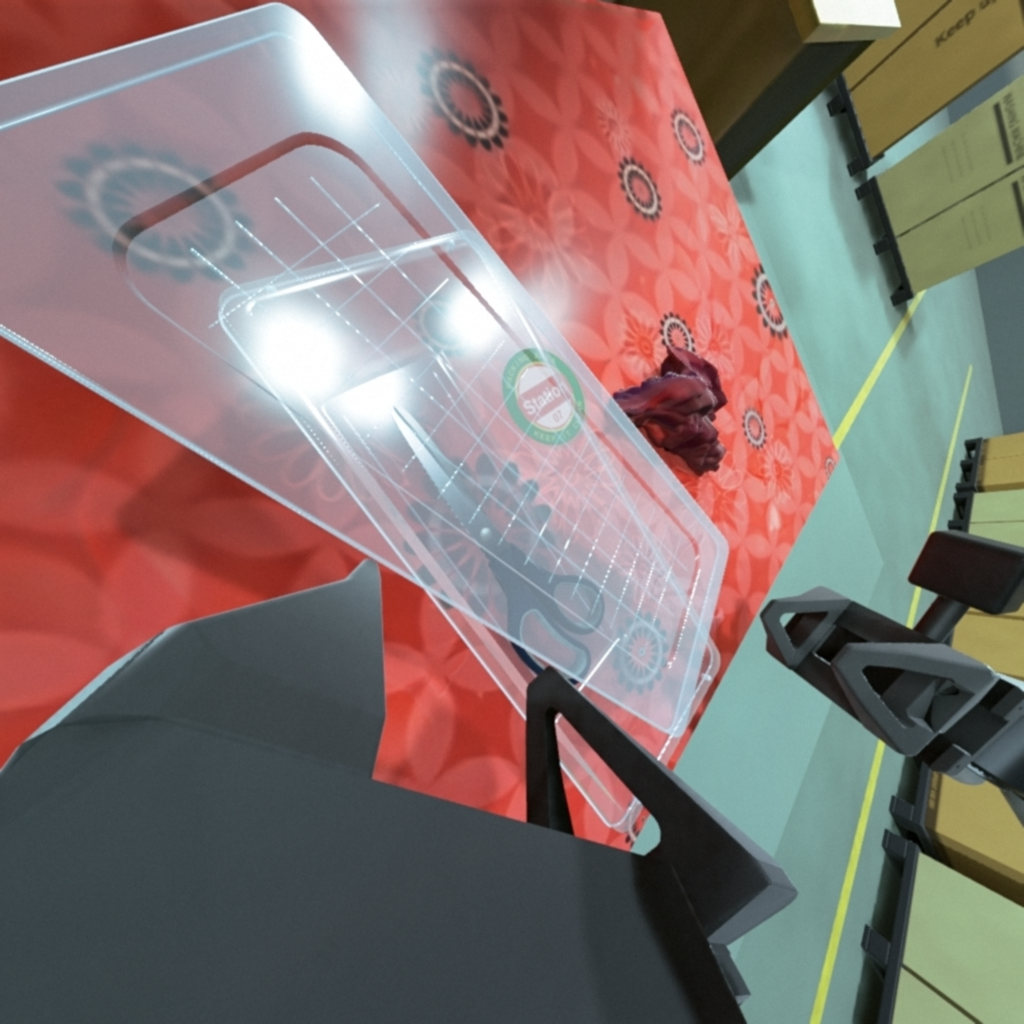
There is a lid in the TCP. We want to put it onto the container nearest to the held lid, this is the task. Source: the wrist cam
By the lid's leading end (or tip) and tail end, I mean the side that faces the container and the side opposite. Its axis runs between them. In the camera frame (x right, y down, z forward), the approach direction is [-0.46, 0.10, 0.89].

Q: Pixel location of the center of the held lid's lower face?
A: [531, 476]
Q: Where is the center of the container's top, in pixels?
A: [552, 538]
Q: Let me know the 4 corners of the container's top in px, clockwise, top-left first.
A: [200, 291], [476, 224], [724, 660], [624, 843]
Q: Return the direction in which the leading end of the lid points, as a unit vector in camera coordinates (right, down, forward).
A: [-0.53, 0.08, 0.84]
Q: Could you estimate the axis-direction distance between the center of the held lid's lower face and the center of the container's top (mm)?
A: 15.0 mm
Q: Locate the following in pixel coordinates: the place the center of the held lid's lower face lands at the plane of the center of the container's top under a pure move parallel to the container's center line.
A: [514, 482]
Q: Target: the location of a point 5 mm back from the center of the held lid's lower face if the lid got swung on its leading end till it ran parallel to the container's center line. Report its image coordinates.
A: [537, 473]
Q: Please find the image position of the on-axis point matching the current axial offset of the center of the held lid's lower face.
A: [571, 538]
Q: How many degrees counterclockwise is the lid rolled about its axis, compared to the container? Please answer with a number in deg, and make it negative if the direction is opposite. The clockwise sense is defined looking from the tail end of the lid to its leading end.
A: 19.7
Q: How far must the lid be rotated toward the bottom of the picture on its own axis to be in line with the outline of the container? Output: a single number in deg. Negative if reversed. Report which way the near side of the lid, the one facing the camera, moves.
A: -19.7
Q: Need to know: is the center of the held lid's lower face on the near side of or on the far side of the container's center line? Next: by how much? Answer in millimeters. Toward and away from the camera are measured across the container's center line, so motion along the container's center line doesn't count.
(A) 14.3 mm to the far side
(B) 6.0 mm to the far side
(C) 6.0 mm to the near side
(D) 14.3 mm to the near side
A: D
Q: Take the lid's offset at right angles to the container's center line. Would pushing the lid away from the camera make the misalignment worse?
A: No
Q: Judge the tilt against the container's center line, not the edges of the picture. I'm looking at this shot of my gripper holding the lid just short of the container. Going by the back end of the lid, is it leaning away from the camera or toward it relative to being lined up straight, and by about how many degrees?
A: Away from the camera, 4.8°
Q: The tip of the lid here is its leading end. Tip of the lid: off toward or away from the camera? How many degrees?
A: Toward, 4.8°
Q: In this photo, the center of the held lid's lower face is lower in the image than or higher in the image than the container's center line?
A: higher
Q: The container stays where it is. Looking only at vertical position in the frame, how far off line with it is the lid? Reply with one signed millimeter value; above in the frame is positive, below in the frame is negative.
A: +28.7 mm
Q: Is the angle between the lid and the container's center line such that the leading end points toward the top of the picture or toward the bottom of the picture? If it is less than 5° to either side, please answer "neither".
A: neither
